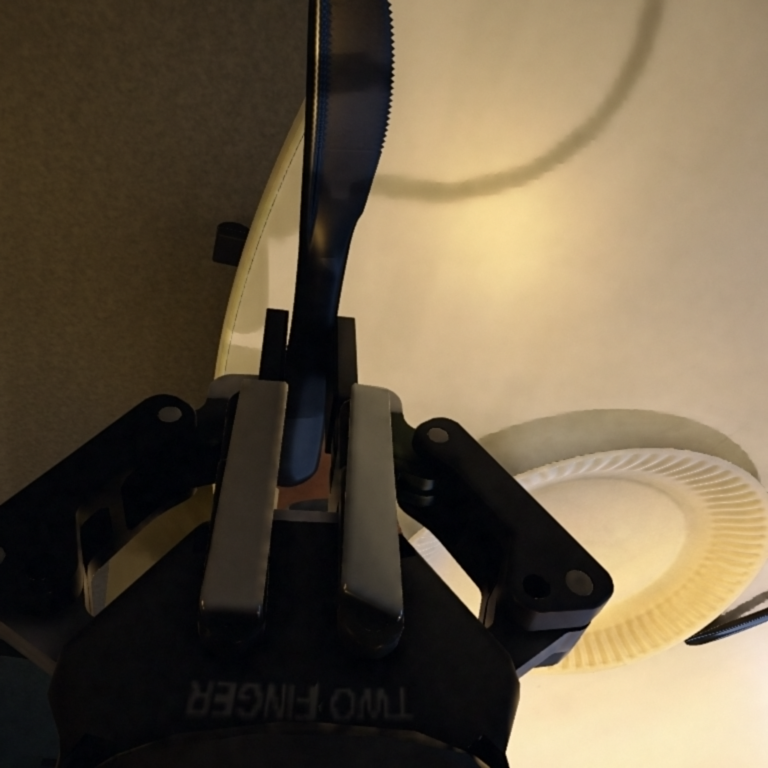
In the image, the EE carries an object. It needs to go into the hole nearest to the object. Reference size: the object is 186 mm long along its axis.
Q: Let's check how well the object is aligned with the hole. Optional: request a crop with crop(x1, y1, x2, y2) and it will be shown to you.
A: crop(160, 300, 420, 560)
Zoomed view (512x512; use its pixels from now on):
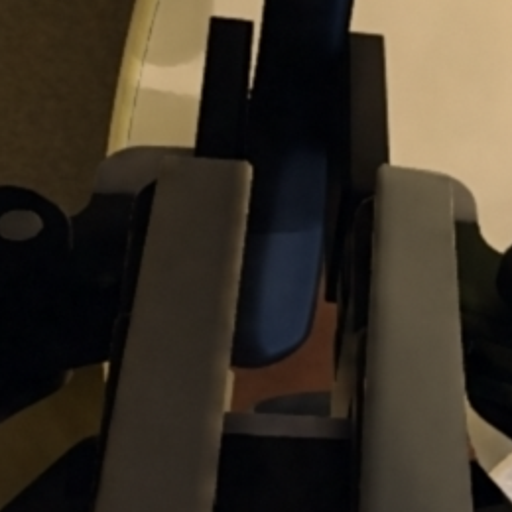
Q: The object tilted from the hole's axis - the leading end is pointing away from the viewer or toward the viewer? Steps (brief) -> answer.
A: Leading end at (256, 364)
50 mm back along its center line: (279, 184)
If it were straight, that would be at (292, 166)
The difference has a component of 18.9 px toward the viewer
At about 3.99 px/mm, that's 18.9 / 3.99 = 4.7 mm
Its rear end leans asin(4.7 / 50) = 5° that way, so its leading end points away from the viewer
So: away
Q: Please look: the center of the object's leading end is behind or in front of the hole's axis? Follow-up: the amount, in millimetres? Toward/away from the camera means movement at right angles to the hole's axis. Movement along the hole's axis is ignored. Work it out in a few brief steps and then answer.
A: Leading end at (256, 364), hole at (309, 406)
Gap along the axis ≈ 17.4 mm
Pushed straight in, it lands at (245, 421)
Its miss has a component of 27.3 px toward the viewer
Scale that way ≈ 3.96 px/mm
Offset = 27.3 / 3.96 = 6.9 mm
So: in front, 6.9 mm
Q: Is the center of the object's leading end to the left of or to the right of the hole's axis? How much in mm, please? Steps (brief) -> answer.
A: Leading end at (256, 364), hole at (309, 406)
Gap along the axis ≈ 17.4 mm
Pushed straight in, it lands at (245, 421)
Its miss has a component of 59.1 px to the left
Scale that way ≈ 5.01 px/mm
Offset = 59.1 / 5.01 = 11.8 mm
So: left, 11.8 mm
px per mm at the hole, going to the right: 4.9
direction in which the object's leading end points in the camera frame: [-0.17, 0.69, 0.70]
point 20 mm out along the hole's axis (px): (324, 340)
